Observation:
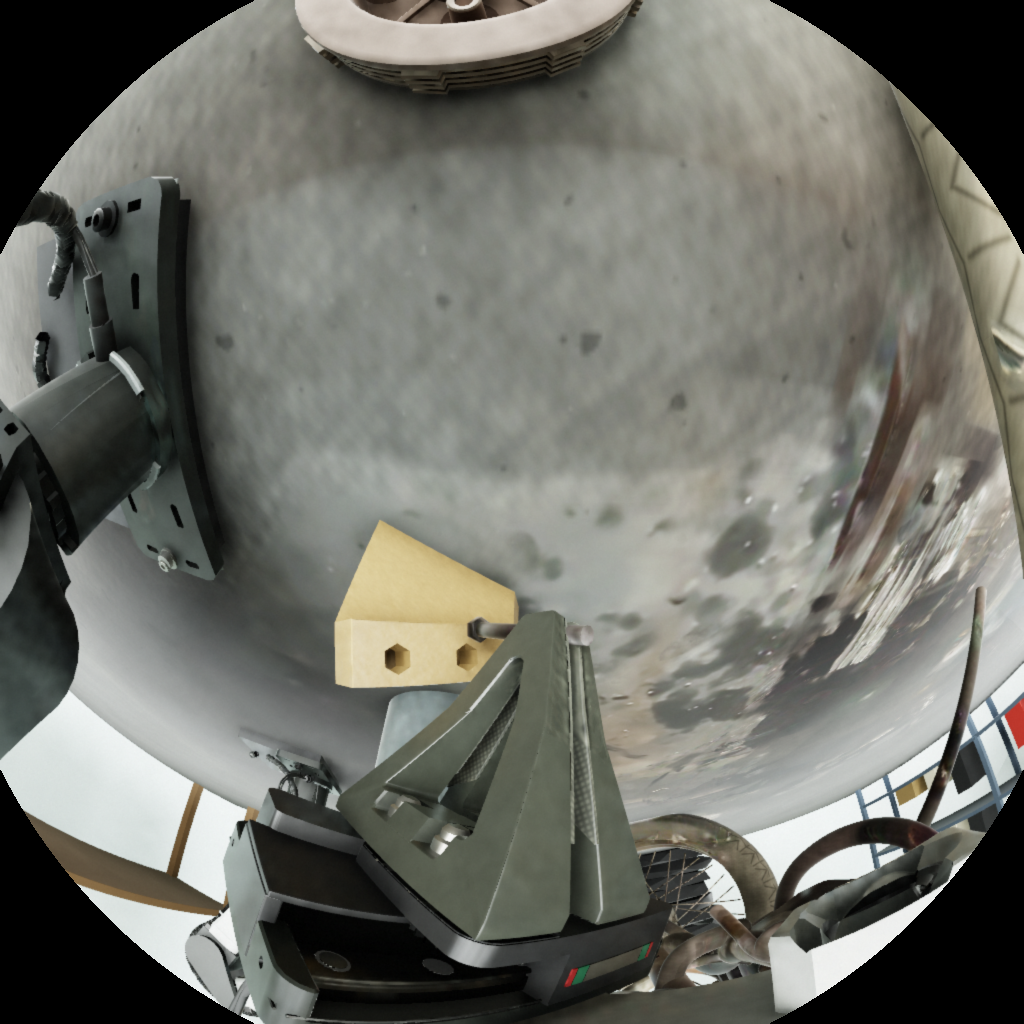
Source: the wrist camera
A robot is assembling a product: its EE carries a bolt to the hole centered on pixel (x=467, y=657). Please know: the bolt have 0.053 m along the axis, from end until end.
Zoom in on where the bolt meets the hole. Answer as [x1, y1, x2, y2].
[410, 580, 560, 730]
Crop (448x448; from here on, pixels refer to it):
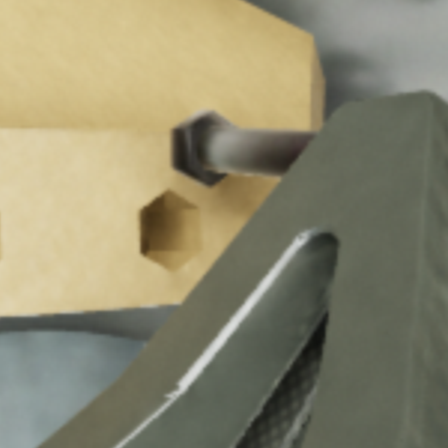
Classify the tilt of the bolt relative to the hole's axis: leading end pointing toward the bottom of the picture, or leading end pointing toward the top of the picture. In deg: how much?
Up, 7°
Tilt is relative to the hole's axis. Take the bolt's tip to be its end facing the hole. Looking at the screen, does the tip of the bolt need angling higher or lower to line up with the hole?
Lower
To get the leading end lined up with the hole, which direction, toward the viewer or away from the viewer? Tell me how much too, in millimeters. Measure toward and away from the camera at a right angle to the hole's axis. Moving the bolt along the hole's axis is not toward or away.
Toward, 2 mm
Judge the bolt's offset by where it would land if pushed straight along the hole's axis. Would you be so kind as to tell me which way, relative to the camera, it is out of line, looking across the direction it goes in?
Away from the camera
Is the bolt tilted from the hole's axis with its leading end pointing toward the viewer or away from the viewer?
Away
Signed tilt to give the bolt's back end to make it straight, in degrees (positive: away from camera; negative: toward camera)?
+5°
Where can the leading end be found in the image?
[196, 147]
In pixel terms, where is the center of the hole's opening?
[170, 231]
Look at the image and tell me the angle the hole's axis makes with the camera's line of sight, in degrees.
35°
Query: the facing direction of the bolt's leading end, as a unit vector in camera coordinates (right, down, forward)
[-0.61, 0.20, 0.77]
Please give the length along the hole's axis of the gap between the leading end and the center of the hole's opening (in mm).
4 mm
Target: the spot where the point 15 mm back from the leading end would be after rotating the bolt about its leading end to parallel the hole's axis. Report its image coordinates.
[277, 136]
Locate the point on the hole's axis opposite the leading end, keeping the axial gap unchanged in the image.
[192, 230]
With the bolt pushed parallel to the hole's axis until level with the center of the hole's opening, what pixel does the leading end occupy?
[175, 150]
